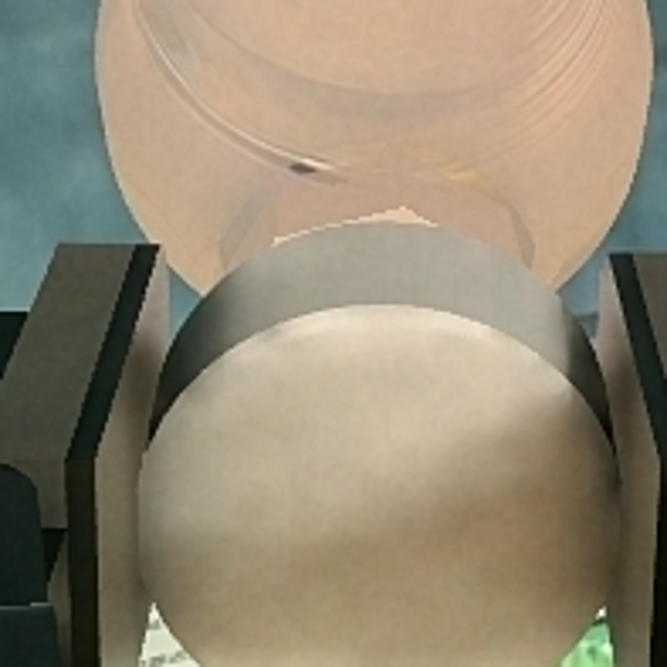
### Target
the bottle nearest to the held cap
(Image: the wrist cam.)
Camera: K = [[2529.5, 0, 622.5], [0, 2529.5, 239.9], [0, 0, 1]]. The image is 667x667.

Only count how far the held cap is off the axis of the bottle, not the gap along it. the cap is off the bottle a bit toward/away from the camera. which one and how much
toward, 5.4 mm
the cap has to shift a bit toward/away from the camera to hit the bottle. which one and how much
away, 5.4 mm
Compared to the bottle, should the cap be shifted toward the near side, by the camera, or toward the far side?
Toward the far side, 5.4 mm.
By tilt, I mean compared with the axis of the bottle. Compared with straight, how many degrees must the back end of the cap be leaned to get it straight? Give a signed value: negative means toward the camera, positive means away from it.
+2°
